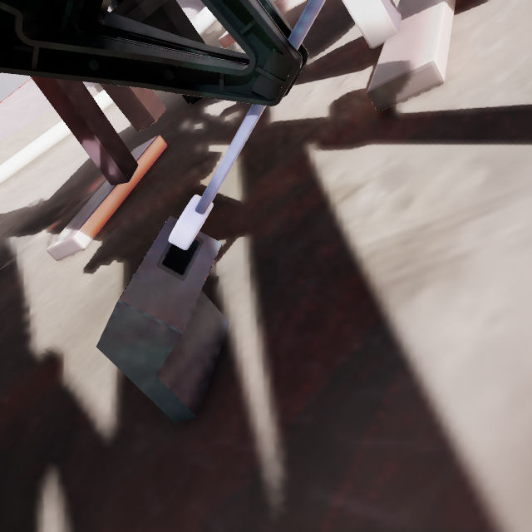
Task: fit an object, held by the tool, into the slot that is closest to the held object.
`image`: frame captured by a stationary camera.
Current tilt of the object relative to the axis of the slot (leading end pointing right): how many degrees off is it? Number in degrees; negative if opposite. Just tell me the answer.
-1
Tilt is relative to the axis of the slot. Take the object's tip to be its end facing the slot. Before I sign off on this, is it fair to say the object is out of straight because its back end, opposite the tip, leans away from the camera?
Yes
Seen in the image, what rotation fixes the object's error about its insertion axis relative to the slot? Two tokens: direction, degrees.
anticlockwise 3
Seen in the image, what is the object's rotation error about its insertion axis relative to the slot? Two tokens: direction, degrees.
clockwise 3
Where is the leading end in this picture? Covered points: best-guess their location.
[179, 242]
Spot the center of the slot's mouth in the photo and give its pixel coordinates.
[181, 252]
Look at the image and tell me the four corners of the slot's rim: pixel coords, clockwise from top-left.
[178, 230], [200, 241], [183, 276], [160, 263]
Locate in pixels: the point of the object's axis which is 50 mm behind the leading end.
[249, 115]
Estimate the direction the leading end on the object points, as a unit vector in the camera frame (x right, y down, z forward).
[-0.48, 0.70, 0.53]
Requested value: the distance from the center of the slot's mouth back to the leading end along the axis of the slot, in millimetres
3.4 mm
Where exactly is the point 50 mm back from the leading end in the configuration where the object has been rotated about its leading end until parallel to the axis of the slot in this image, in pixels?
[243, 122]
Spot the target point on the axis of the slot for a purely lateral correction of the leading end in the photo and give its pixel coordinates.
[184, 245]
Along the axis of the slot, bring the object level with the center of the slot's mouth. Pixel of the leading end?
[176, 249]
